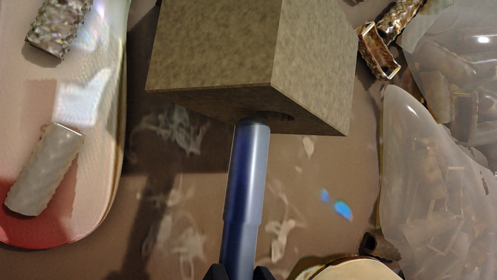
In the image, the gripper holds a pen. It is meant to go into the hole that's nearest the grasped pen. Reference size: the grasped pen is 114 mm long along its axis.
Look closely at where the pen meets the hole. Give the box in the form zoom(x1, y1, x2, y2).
zoom(150, 80, 350, 280)
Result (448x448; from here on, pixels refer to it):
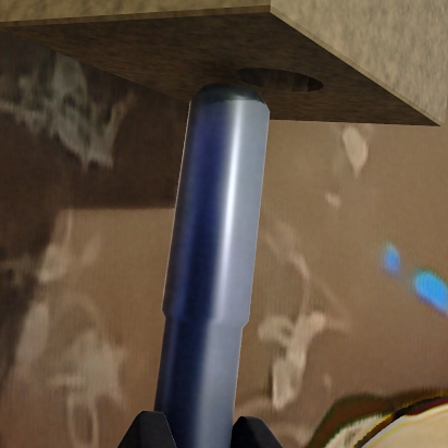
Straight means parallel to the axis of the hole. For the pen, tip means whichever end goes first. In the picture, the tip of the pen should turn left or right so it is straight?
right
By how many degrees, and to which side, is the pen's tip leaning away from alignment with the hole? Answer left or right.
2 degrees, left
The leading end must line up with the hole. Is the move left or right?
right
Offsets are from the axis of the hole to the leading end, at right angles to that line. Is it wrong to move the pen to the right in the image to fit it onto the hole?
No
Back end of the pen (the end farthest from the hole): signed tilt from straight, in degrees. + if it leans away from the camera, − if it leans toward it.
-6°
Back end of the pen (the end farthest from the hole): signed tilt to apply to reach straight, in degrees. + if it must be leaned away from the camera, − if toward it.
6°
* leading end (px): [231, 92]
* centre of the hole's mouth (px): [278, 80]
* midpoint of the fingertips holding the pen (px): [184, 434]
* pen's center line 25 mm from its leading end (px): [212, 251]
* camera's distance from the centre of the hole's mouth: 11.6 cm
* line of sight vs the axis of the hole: 78°
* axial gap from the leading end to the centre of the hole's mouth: 3.1 mm
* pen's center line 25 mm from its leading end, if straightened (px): [208, 251]
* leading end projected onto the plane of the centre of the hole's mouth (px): [234, 73]
